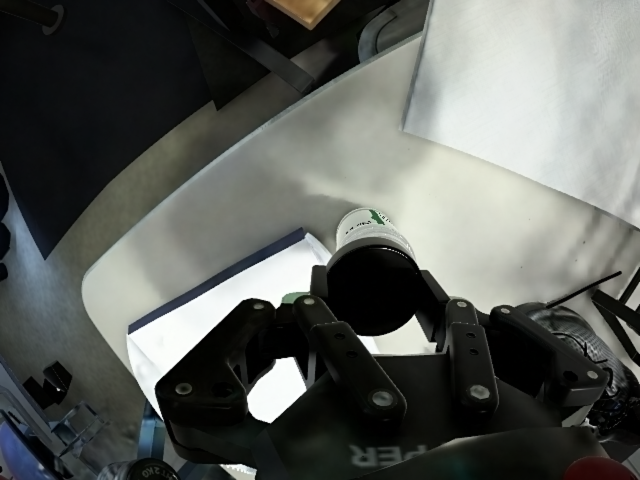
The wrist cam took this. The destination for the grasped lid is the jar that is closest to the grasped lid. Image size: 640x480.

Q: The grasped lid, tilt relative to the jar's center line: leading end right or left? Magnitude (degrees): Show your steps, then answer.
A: Leading end at (370,283)
10 mm back along its center line: (373,291)
If it were straight, that would be at (372,290)
The difference has a component of 0.3 px right
At about 2.06 px/mm, that's 0.3 / 2.06 = 0.1 mm
Its tail end leans asin(0.1 / 10) = 1° that way, so its leading end points left
=> Left, 1°
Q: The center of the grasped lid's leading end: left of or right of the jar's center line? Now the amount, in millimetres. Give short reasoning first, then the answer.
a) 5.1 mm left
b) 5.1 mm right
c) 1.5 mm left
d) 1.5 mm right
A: Leading end at (370,283), jar at (378,275)
Gap along the axis ≈ 9.1 mm
Pushed straight on, it lands at (369,277)
Its miss has a component of 9.5 px left
Scale that way ≈ 1.85 px/mm
Offset = 9.5 / 1.85 = 5.1 mm
=> a
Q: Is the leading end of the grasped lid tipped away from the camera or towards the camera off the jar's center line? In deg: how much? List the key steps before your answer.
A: If it were straight, the grasped lid would be seen about 21° from end-on
It's seen about 26° from end-on
Its tail end leans 26 - 21 = 5° away from the camera, so its leading end points towards the camera
=> Towards, 5°
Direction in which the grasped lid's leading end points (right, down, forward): [0.02, -0.29, 0.96]
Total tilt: 5°
